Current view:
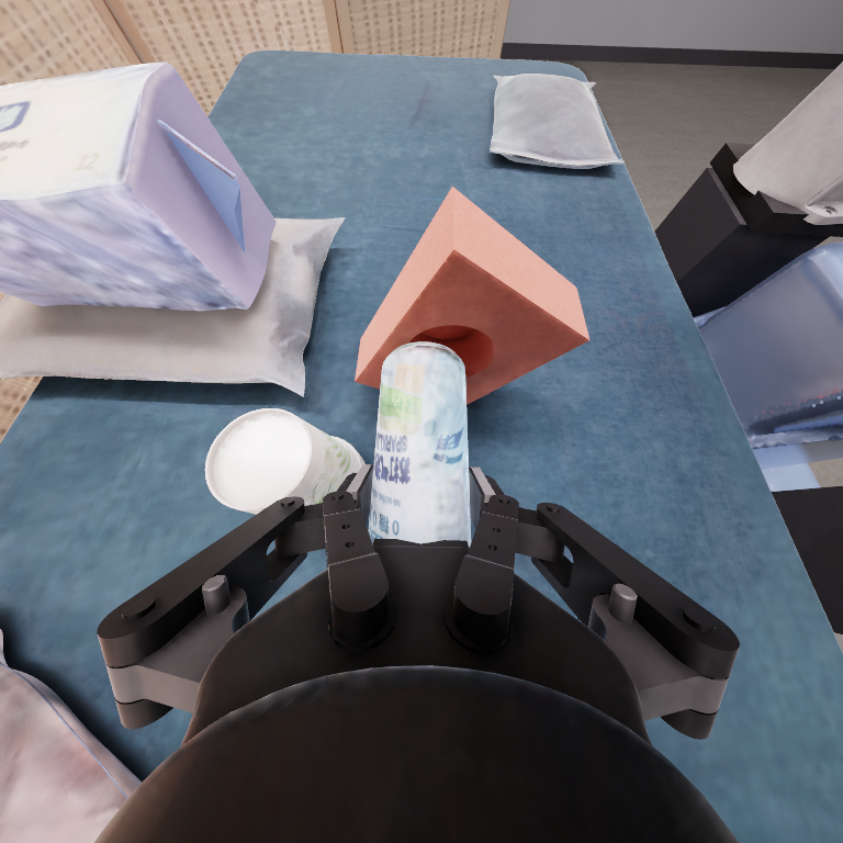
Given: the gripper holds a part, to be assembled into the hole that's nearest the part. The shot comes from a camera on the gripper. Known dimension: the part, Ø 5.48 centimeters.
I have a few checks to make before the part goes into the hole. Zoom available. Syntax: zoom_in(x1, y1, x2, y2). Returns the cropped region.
zoom_in(280, 250, 590, 560)
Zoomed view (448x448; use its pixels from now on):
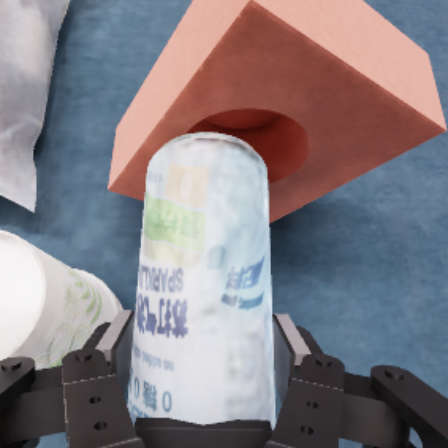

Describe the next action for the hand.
Tilt the part's back end 2° nearer to the camera, pivoting on its leading end. Move the part 16.7 mm to the right and 5.2 mm nearer to the camera. Then slide it straight in.

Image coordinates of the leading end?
(207,163)

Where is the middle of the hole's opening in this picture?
(244,154)

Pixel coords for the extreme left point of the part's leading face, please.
(155,163)

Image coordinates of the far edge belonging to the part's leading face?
(209,188)

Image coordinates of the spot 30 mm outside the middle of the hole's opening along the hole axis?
(244,214)

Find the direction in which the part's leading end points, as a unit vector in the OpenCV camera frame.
[0.03, -0.95, 0.32]

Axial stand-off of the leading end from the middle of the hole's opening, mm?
1.2 mm

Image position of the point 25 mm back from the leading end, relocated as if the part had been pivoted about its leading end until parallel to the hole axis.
(206,211)

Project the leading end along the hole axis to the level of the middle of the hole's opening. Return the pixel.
(207,160)

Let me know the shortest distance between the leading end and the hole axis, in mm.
17.5
